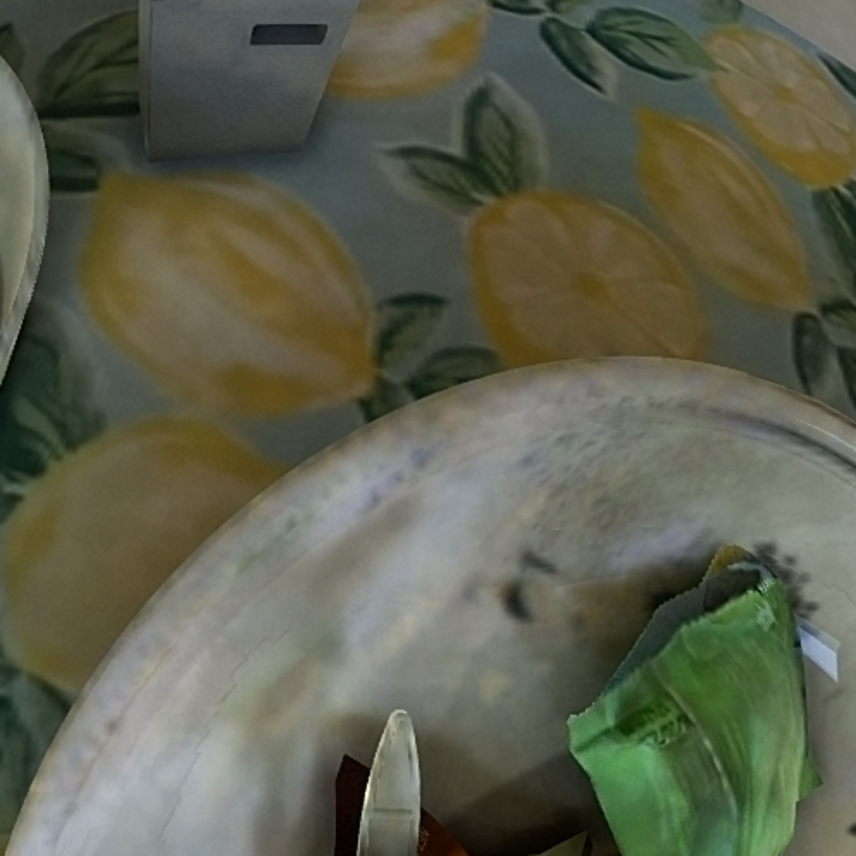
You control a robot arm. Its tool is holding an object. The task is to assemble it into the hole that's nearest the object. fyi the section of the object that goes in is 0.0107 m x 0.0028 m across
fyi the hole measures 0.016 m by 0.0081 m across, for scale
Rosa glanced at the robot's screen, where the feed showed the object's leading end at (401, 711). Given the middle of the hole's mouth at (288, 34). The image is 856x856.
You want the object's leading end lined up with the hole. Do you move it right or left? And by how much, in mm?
left, 0.4 mm

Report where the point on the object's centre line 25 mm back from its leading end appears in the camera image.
(388, 829)

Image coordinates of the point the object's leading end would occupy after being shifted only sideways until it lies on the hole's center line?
(399, 711)

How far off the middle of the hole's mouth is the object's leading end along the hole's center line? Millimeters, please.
152.3 mm

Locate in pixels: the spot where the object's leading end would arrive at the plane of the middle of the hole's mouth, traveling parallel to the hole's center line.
(290, 35)

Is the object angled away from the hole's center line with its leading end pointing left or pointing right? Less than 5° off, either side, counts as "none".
right

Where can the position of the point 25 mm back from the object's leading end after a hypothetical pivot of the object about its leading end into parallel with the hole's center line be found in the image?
(413, 830)
